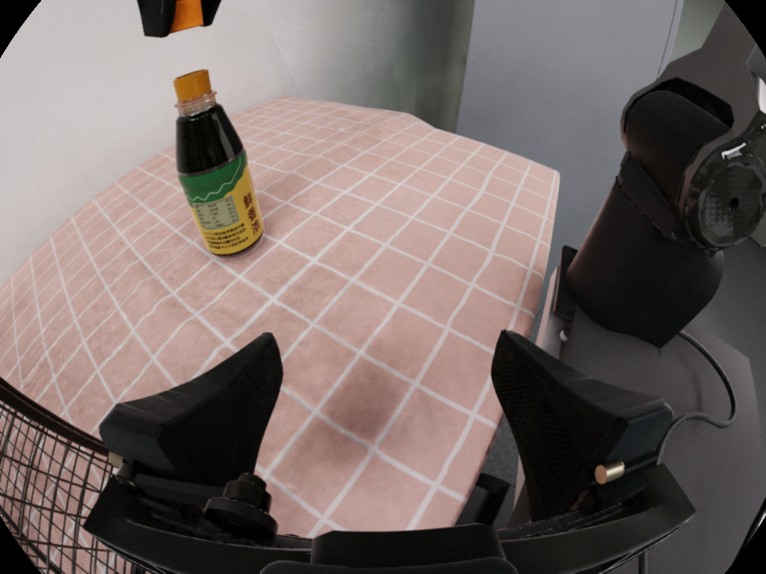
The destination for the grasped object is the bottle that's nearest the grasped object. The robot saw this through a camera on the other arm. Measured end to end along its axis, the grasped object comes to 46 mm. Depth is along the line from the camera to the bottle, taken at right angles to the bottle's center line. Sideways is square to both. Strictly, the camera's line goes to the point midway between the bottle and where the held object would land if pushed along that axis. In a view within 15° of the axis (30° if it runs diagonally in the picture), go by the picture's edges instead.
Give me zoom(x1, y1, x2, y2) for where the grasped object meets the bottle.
zoom(110, 0, 240, 130)
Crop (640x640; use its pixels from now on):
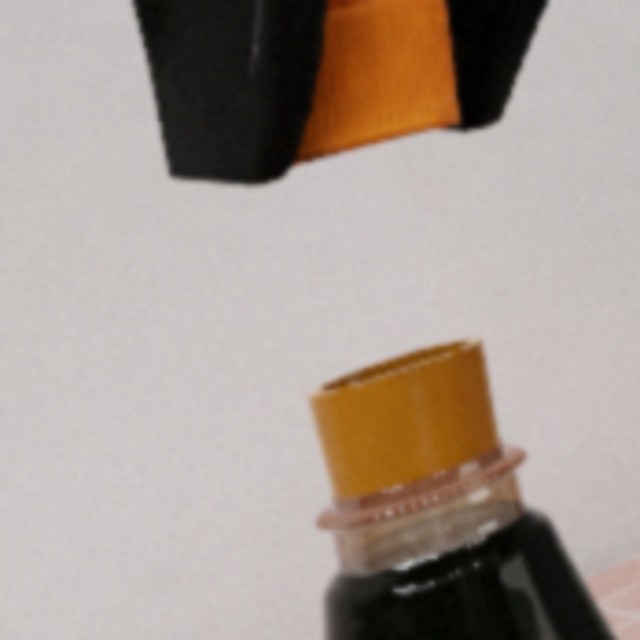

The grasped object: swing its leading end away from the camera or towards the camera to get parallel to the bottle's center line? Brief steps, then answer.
If it were straight, the grasped object would be seen about 93° from end-on
It's seen about 90° from end-on
Its rear end leans 93 - 90 = 3° towards the camera, so its leading end points away from the camera
Answer: towards

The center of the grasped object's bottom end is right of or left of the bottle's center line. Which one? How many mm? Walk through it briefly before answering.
Leading end at (346, 151), bottle at (393, 365)
Gap along the axis ≈ 32.6 mm
Pushed straight on, it lands at (382, 367)
Its miss has a component of 11.1 px left
Scale that way ≈ 7.32 px/mm
Offset = 11.1 / 7.32 = 1.5 mm
Answer: left, 1.5 mm

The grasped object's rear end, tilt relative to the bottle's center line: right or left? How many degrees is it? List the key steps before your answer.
Leading end at (346, 151)
10 mm back along its center line: (339, 83)
If it were straight, that would be at (337, 84)
The difference has a component of 2.8 px right
At about 7.72 px/mm, that's 2.8 / 7.72 = 0.4 mm
Its rear end leans asin(0.4 / 10) = 2° that way, so its leading end points left
Answer: right, 2 degrees

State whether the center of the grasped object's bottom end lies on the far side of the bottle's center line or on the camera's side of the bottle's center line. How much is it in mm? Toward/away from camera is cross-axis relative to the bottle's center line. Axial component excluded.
Unclear from this view: somewhere between 18.0 mm to the camera's side and 7.0 mm to the far side. A closer look or another angle would help.

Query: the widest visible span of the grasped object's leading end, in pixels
237 px

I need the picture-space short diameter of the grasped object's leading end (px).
3 px

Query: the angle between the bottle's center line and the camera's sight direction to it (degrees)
85 degrees

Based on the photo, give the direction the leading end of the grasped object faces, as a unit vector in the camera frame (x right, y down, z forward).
[-0.09, 0.63, 0.77]

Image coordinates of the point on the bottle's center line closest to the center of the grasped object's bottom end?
(357, 147)
